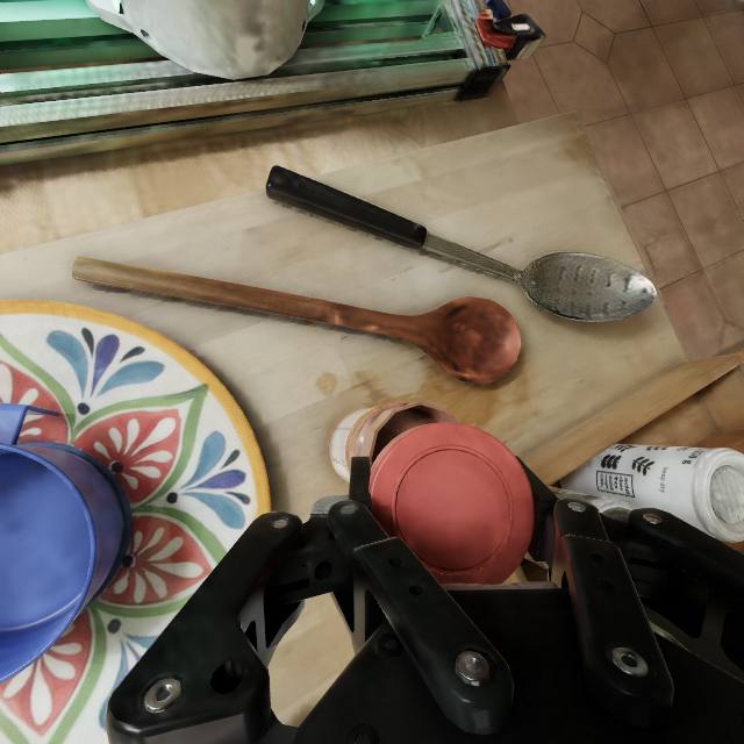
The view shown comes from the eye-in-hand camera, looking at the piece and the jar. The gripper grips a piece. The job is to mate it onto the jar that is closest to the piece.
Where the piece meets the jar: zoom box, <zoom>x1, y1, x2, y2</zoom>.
<zoom>270, 290, 630, 650</zoom>
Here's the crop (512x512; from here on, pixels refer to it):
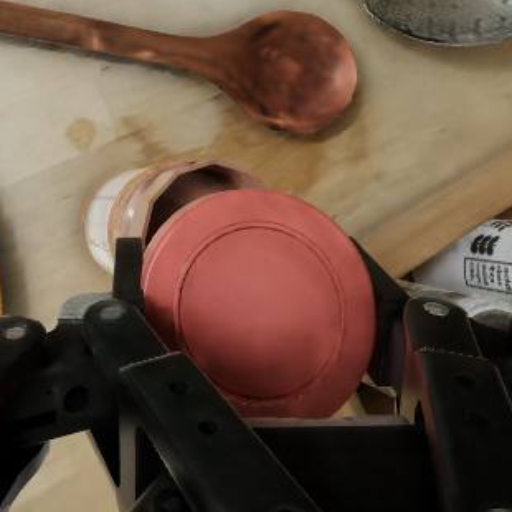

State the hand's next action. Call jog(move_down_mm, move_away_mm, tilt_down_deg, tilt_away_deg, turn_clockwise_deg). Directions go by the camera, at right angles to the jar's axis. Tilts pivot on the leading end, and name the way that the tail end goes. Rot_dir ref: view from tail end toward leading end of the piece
jog(-14.3, 1.3, 0, 14, 0)
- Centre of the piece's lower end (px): (242, 299)
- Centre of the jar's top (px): (217, 239)
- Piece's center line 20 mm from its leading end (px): (260, 309)
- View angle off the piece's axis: 13°
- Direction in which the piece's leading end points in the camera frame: [-0.03, 0.20, 0.98]
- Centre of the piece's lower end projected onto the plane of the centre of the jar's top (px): (202, 284)
